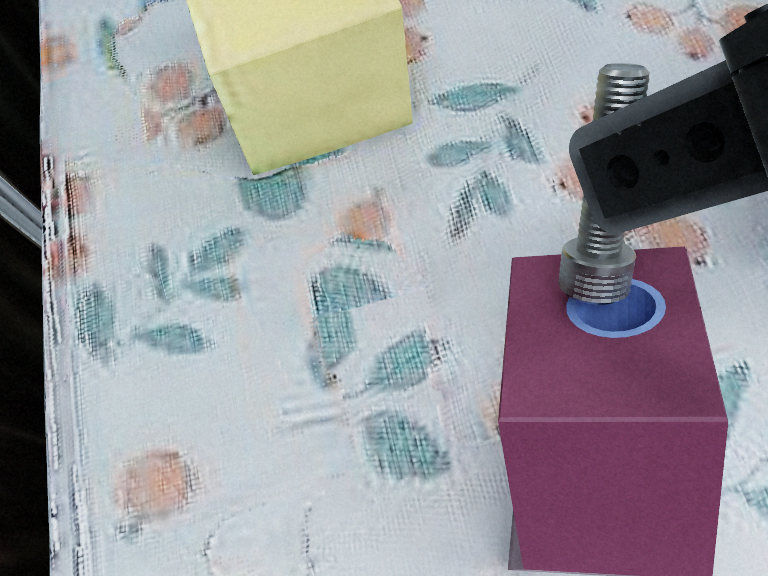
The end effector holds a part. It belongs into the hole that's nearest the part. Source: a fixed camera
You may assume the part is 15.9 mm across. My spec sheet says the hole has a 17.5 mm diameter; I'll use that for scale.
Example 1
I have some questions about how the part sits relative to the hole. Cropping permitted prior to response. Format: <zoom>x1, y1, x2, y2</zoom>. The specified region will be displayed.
<zoom>330, 30, 740, 440</zoom>
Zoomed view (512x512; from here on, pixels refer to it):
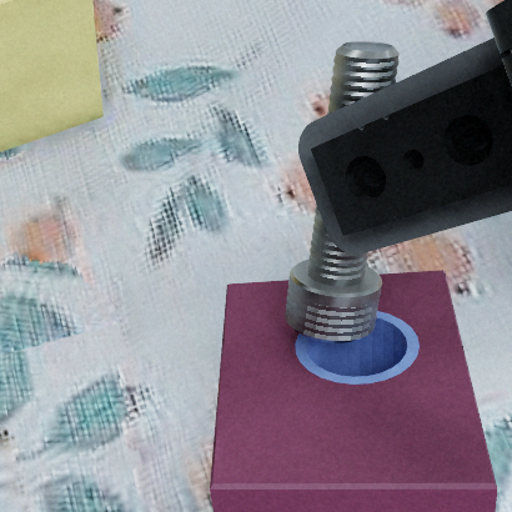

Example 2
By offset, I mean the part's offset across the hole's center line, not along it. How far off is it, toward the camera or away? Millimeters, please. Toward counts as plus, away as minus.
-2.0 mm

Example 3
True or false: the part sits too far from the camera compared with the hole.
True

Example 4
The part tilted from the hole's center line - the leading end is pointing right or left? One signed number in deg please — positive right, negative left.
-9

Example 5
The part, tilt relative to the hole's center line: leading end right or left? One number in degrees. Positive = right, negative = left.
-9

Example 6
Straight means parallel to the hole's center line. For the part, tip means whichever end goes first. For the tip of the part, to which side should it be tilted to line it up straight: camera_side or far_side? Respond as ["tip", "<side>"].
["tip", "far_side"]

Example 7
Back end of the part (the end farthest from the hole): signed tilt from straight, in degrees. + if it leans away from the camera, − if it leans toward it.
10°
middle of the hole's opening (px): [355, 344]
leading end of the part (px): [328, 324]
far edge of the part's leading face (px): [327, 304]
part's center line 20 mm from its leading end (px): [343, 222]
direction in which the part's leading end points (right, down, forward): [0.02, 0.88, 0.48]
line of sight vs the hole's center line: 51 deg
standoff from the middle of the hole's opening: 3.5 mm
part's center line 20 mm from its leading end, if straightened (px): [324, 231]
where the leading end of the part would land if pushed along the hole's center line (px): [329, 338]
